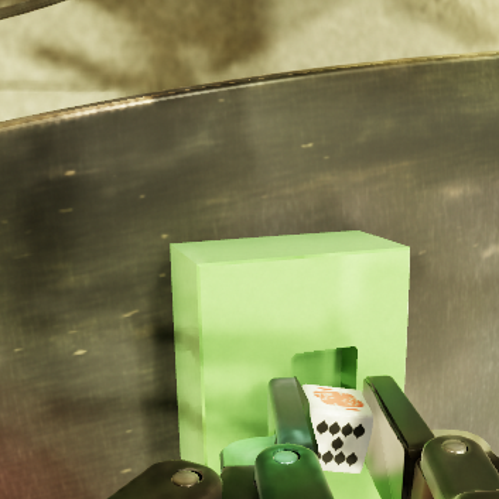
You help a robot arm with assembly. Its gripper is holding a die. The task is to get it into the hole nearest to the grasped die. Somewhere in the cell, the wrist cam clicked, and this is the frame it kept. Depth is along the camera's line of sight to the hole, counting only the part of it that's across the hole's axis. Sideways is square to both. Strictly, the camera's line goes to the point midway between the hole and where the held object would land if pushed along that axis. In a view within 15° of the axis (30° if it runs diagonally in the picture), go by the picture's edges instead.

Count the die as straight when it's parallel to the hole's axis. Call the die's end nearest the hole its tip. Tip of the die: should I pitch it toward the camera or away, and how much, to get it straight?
Toward, 8°
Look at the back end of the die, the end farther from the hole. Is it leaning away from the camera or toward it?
Toward it
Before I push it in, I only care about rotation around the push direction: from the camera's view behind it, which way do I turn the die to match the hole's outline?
Counterclockwise
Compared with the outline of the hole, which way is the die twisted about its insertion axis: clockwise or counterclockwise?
It's twisted clockwise.
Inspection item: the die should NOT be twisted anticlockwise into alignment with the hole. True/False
False
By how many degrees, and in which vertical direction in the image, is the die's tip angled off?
12° up
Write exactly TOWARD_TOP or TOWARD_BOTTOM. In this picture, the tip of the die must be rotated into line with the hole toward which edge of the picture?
TOWARD_BOTTOM
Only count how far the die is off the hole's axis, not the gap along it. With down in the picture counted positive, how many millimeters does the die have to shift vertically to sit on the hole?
-5.6 mm
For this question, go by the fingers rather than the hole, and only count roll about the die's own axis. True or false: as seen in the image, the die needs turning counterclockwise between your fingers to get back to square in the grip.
True
